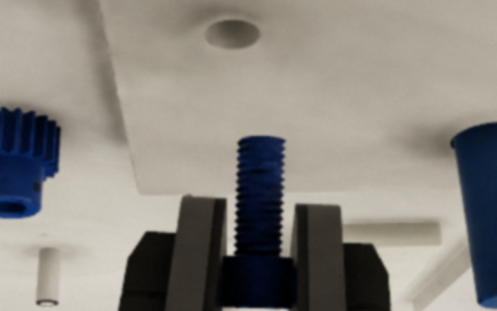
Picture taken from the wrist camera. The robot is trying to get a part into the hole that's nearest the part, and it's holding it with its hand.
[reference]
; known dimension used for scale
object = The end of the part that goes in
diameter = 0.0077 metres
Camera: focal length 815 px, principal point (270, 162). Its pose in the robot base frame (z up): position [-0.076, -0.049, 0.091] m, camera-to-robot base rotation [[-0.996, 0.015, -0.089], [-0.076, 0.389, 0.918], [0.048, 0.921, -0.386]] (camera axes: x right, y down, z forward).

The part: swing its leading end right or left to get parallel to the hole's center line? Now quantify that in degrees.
4° left
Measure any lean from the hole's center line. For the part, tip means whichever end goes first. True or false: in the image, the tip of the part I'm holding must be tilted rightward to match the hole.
False
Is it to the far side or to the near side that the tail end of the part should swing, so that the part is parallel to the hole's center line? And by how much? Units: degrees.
13° to the near side
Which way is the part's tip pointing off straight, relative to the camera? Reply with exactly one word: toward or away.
toward
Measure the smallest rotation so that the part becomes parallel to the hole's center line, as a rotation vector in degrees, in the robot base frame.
[13, -3, 0]
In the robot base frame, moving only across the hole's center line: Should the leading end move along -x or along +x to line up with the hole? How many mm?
4.4 mm +x
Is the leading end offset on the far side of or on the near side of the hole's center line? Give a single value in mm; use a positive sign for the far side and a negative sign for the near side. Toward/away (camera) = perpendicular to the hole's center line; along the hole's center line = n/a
4.1
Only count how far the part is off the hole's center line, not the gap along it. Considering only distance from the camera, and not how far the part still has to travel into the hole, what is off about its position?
It is too far from the camera
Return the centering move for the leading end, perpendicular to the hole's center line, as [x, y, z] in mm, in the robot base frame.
[4.4, -3.8, 0.0]
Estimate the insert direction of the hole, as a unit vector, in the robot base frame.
[0.00, 0.00, -1.00]
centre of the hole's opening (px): (231, 36)
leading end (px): (261, 140)
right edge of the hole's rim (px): (259, 35)
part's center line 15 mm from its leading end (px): (258, 233)
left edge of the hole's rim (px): (204, 37)
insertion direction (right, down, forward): [-0.05, -0.92, 0.39]
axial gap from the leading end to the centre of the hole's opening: 17.0 mm
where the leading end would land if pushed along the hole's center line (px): (257, 48)
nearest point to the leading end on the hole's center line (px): (235, 130)
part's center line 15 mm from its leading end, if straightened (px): (265, 229)
